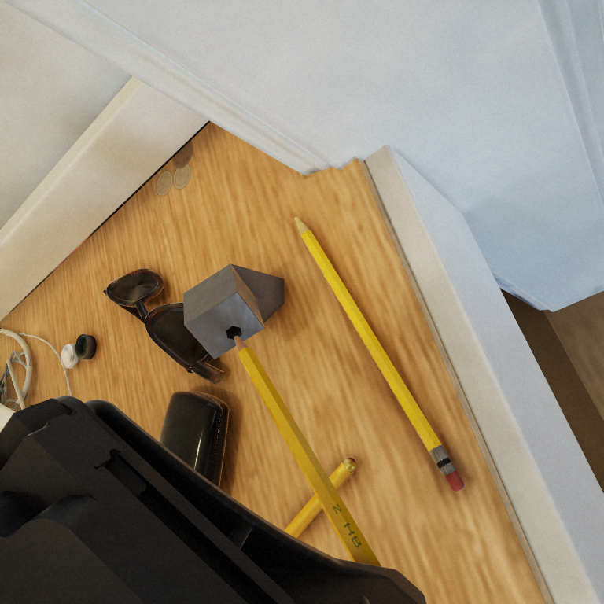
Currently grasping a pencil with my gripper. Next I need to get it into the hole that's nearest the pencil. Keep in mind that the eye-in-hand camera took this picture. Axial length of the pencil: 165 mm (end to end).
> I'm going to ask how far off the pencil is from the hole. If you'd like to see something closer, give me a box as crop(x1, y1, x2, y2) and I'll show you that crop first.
crop(200, 290, 300, 390)
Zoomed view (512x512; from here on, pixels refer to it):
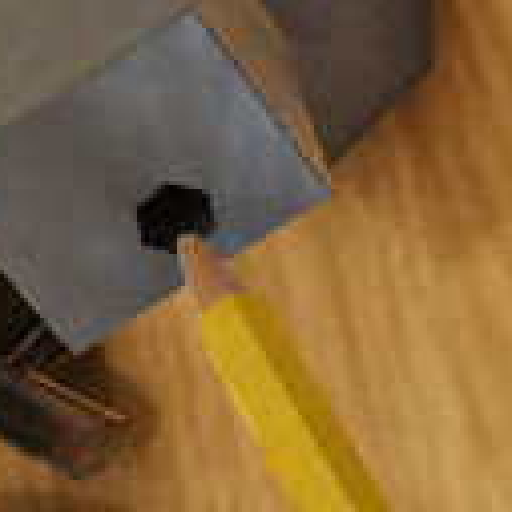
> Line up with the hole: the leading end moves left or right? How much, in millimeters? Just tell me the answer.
0 mm
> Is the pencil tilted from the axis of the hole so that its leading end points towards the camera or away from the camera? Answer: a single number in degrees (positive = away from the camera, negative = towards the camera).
-10
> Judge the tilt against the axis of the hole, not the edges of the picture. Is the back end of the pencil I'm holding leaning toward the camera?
No.
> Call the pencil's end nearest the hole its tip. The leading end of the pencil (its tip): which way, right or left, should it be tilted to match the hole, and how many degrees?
Right, 12°
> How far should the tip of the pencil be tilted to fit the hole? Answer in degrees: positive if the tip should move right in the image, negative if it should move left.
+12°
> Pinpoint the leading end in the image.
[180, 230]
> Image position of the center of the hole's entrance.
[175, 219]
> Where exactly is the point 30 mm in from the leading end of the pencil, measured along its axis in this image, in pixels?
[295, 428]
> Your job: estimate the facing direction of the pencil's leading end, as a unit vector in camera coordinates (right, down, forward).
[-0.44, -0.54, 0.71]
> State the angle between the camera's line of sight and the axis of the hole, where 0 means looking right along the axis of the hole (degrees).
31°
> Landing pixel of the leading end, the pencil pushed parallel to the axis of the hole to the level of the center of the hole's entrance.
[178, 218]
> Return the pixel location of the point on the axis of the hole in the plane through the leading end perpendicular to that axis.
[177, 230]
